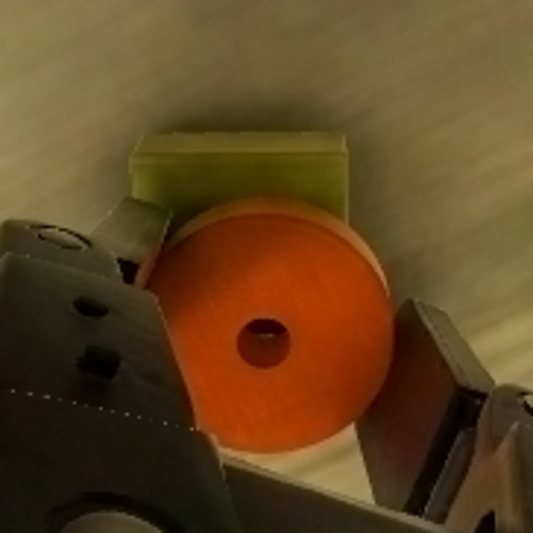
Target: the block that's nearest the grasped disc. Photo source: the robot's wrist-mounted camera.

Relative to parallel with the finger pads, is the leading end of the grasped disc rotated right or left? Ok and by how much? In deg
right, 0.2 degrees
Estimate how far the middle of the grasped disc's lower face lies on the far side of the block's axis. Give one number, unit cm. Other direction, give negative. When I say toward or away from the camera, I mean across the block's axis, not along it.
0.8
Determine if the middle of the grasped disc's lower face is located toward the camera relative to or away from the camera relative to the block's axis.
away
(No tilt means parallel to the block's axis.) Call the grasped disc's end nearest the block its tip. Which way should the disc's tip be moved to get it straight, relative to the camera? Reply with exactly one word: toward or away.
toward
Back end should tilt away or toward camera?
away
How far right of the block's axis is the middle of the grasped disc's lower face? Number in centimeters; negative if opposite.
0.5
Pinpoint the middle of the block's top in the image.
[242, 250]
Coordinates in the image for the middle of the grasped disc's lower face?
[267, 313]
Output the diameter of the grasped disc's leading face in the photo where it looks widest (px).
246 px
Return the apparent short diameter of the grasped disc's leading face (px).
226 px
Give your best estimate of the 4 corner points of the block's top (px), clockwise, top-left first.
[126, 155], [348, 152], [348, 337], [144, 341]
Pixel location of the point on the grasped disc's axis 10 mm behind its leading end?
[264, 341]
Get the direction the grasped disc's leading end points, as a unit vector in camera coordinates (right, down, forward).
[-0.03, -0.33, 0.94]
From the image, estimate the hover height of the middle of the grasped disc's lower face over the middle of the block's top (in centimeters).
0.4 cm
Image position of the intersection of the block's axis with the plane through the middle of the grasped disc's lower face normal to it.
[240, 261]
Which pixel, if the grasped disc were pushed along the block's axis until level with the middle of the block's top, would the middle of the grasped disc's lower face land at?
[268, 301]
